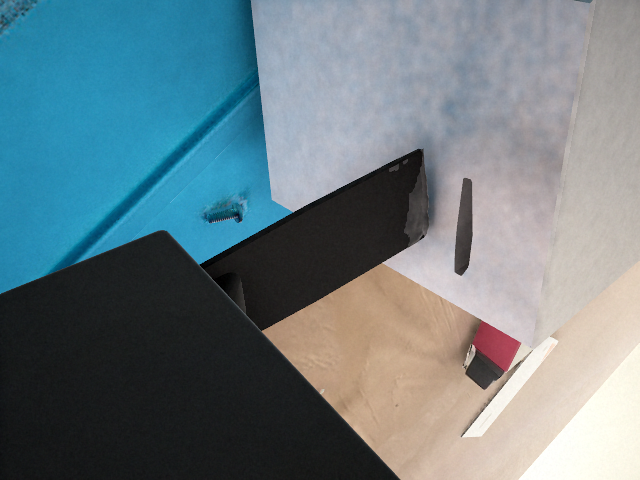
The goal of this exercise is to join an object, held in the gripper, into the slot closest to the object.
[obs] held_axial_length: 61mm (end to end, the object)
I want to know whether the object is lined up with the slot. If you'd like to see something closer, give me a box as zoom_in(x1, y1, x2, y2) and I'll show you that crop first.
zoom_in(180, 10, 520, 350)
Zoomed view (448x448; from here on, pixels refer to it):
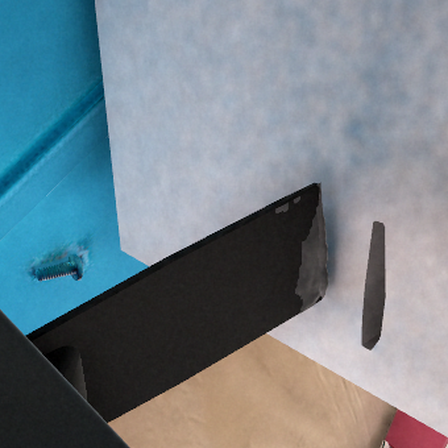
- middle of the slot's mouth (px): (375, 289)
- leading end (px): (327, 241)
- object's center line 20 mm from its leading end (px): (183, 321)
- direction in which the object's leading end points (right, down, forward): [0.76, -0.41, 0.51]
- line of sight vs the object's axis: 49°

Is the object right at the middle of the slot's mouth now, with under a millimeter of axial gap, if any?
yes
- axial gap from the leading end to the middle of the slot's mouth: 0.7 mm
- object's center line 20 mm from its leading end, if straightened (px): (185, 319)
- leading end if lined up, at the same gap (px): (371, 292)
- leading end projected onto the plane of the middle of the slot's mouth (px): (331, 239)

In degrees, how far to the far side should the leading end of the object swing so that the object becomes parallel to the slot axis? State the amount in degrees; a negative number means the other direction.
1

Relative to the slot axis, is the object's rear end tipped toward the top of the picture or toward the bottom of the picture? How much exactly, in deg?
0°

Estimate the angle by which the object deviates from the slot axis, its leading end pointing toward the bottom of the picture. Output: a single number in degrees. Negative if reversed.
0

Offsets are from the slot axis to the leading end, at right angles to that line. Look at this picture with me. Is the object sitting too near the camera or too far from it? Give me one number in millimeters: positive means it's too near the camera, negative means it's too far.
-1.7 mm

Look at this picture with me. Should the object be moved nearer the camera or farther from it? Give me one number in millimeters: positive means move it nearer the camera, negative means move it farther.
+1.7 mm
